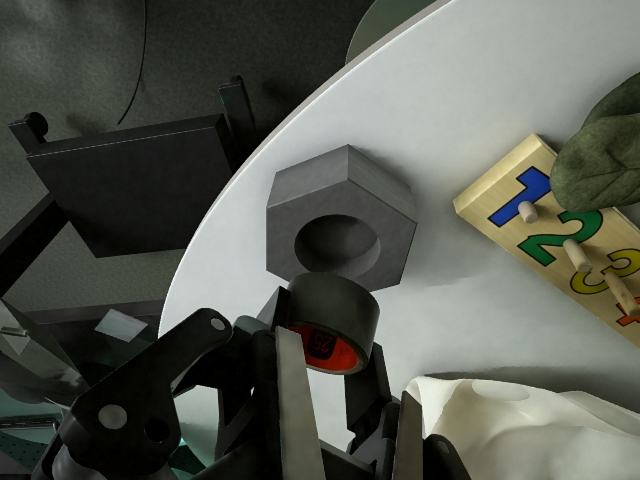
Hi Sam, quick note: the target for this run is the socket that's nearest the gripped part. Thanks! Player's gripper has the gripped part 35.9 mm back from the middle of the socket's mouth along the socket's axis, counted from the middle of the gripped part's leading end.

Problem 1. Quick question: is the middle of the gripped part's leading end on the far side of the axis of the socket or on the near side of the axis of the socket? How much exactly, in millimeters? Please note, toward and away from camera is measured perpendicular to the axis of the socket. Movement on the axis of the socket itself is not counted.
far side, 2.5 mm
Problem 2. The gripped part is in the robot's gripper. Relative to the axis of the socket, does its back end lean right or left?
left
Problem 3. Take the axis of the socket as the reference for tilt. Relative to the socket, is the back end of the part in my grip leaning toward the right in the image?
No
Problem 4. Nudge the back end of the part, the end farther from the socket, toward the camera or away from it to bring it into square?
Toward the camera
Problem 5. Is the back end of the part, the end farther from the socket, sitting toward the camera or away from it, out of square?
Away from it
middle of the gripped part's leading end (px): (332, 301)
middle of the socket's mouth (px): (337, 248)
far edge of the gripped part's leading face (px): (333, 326)
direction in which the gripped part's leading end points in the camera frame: [0.29, -0.72, 0.63]
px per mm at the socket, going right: 1.8
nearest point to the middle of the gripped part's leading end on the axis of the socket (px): (334, 298)
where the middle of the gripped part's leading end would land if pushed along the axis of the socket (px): (335, 252)
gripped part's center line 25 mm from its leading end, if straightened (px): (330, 345)
